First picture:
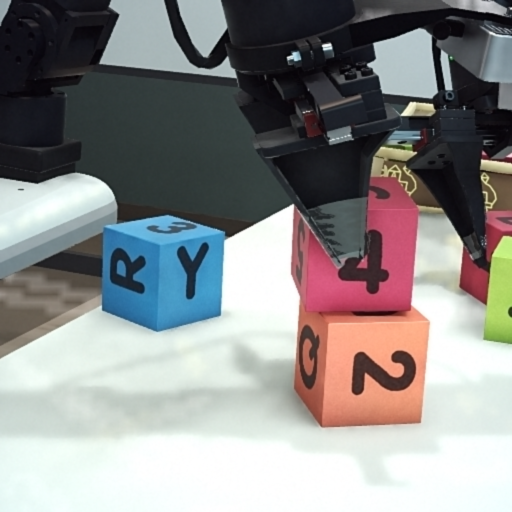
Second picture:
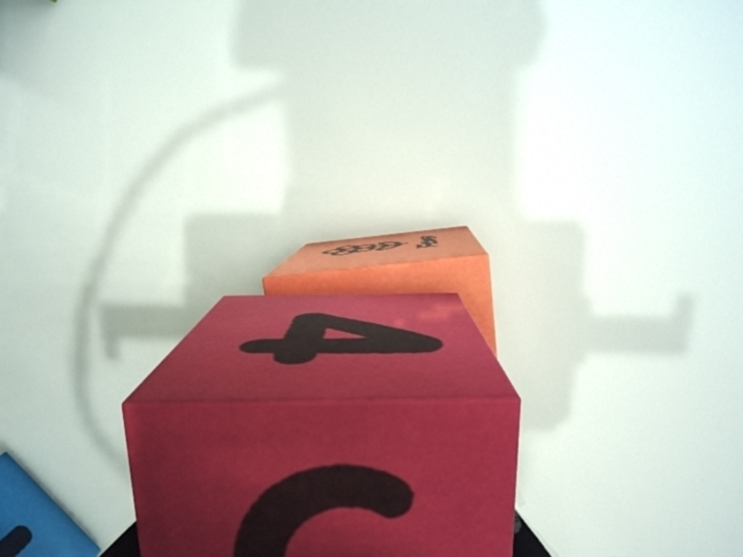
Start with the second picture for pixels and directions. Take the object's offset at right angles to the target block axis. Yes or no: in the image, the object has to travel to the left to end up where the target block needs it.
No
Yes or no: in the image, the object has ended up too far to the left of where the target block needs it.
Yes
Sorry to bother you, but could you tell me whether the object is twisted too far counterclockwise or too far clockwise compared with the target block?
Clockwise
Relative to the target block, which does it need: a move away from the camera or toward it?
toward
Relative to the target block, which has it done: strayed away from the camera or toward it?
away
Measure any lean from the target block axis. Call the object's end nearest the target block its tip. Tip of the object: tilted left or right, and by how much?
Left by 5°
